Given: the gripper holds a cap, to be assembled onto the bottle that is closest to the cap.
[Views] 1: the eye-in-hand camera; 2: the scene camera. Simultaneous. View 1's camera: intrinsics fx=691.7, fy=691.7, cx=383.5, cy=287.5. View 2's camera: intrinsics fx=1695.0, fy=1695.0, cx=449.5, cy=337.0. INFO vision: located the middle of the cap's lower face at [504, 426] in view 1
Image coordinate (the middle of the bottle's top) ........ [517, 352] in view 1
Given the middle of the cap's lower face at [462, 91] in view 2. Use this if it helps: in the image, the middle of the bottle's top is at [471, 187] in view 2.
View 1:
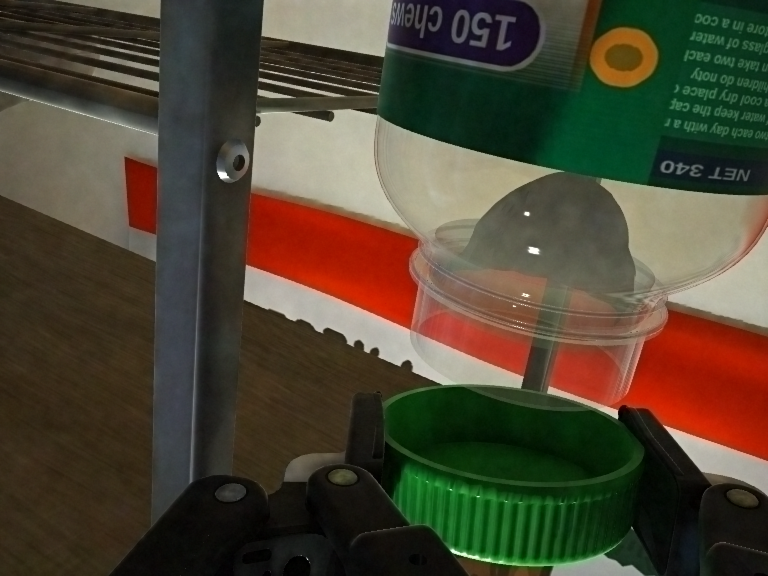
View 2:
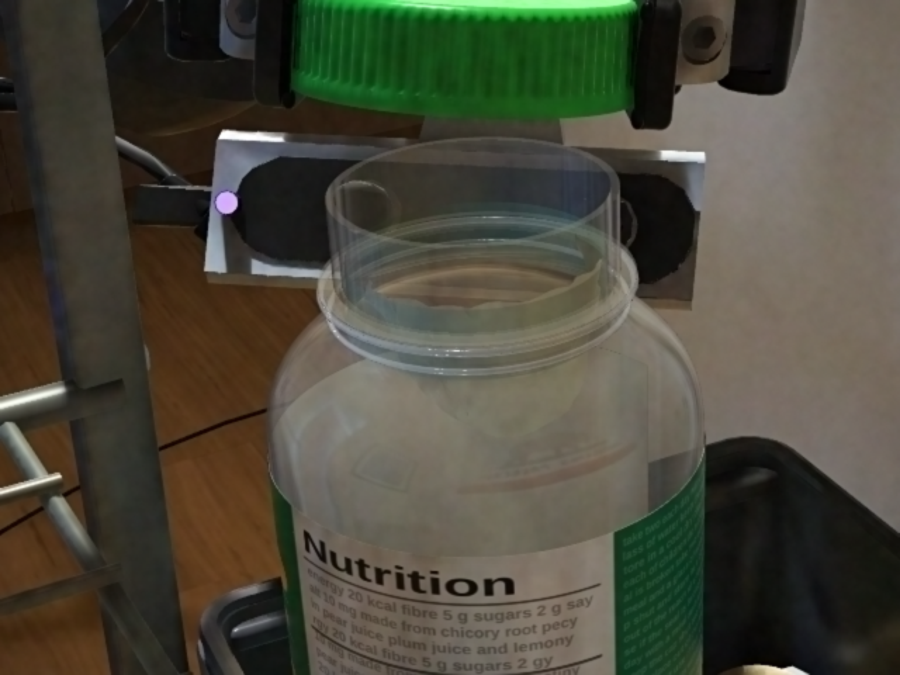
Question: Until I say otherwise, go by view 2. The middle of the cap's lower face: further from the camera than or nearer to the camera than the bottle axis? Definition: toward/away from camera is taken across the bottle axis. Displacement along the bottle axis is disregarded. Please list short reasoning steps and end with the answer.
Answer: Leading end at [462, 91], bottle at [471, 187]
Gap along the axis ≈ 13.9 mm
Pushed straight on, it lands at [465, 166]
Its miss has a component of 20.4 px further from the camera
Scale that way ≈ 2.17 px/mm
Offset = 20.4 / 2.17 = 9.4 mm
Final answer: Further

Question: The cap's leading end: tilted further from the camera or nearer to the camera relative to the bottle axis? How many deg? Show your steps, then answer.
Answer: Leading end at [462, 91]
10 mm back along its center line: [465, 32]
If it were straight, that would be at [459, 34]
The difference has a component of 3.3 px further from the camera
At about 1.76 px/mm, that's 3.3 / 1.76 = 1.9 mm
Its rear end leans asin(1.9 / 10) = 11° that way, so its leading end points nearer to the camera
Final answer: Nearer, 11°

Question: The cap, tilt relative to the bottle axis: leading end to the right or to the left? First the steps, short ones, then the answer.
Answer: Leading end at [462, 91]
10 mm back along its center line: [465, 32]
If it were straight, that would be at [459, 34]
The difference has a component of 5.9 px to the right
At about 5.92 px/mm, that's 5.9 / 5.92 = 1.0 mm
Its rear end leans asin(1.0 / 10) = 6° that way, so its leading end points to the left
Final answer: Left

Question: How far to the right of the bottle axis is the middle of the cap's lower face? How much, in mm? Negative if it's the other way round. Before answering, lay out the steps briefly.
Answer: Leading end at [462, 91], bottle at [471, 187]
Gap along the axis ≈ 13.9 mm
Pushed straight on, it lands at [465, 166]
Its miss has a component of 4.9 px to the left
Scale that way ≈ 5.81 px/mm
Offset = 4.9 / 5.81 = 0.8 mm
Final answer: -0.8

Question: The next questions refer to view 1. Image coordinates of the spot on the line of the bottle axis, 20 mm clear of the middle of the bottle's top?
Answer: [499, 427]

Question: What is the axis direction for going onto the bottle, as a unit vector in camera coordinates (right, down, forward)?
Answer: [0.14, -0.92, -0.36]

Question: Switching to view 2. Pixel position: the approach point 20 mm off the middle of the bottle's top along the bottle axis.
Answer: [466, 74]

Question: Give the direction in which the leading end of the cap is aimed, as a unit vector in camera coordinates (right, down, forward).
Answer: [-0.05, 0.96, 0.28]

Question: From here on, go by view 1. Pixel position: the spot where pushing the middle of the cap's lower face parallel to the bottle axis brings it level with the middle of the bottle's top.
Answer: [518, 371]
